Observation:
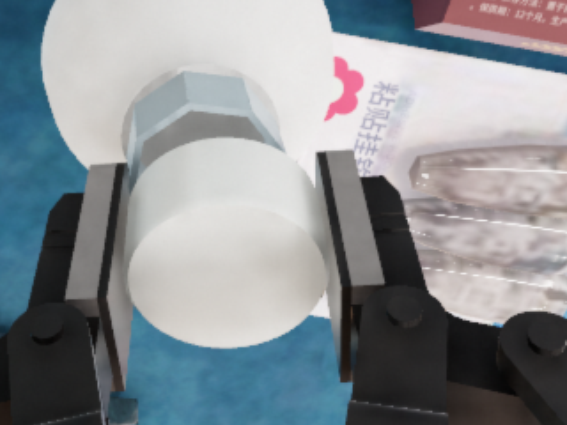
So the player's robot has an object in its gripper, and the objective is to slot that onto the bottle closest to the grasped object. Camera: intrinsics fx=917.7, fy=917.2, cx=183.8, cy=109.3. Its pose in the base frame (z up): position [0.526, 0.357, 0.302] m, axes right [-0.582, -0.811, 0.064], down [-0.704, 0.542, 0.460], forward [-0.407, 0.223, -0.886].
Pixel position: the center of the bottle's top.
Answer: (206, 173)

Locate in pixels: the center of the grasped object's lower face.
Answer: (223, 215)

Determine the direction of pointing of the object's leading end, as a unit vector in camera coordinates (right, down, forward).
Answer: [0.00, -0.56, 0.83]

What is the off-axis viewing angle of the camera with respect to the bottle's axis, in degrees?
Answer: 32 degrees

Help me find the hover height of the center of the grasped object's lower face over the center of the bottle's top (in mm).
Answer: 3 mm

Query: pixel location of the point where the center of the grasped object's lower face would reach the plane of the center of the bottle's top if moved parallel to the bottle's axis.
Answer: (222, 206)

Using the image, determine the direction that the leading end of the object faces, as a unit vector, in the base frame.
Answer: [0.06, -0.12, -0.99]

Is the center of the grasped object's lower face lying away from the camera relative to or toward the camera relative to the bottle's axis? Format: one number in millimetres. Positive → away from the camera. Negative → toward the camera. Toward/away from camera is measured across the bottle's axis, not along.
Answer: 8

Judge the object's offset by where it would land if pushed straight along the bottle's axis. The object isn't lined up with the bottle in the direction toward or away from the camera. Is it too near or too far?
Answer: Too far

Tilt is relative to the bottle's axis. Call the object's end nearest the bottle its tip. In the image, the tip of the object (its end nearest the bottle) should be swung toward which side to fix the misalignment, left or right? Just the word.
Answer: left

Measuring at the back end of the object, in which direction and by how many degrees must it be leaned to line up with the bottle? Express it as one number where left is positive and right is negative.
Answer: -5°

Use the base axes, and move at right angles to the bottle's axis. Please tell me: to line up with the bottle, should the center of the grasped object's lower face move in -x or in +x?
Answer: +x

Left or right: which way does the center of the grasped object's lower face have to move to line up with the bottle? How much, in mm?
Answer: left, 2 mm

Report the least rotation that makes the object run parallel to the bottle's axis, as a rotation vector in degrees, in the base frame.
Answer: [7, 3, 0]

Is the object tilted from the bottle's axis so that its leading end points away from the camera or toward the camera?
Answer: toward

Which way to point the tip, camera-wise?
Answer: Away from the camera.

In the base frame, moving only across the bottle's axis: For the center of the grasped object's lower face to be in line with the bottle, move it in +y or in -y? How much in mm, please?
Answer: -y, 2 mm

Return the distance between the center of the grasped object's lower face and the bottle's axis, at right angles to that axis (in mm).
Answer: 8 mm
